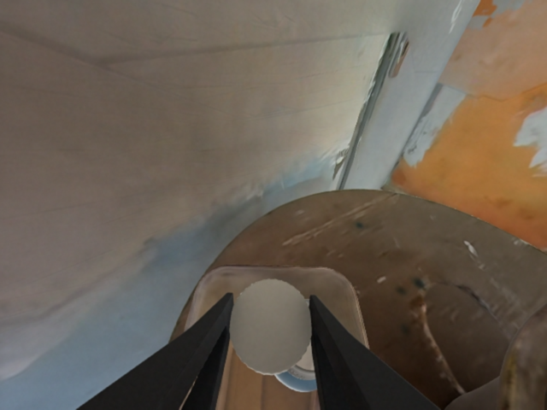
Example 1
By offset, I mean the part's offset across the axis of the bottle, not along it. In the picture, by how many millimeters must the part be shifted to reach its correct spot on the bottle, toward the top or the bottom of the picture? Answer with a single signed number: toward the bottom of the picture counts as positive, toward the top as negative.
+3 mm
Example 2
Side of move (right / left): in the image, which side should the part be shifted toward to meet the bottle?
Right
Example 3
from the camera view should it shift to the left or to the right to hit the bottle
to the right
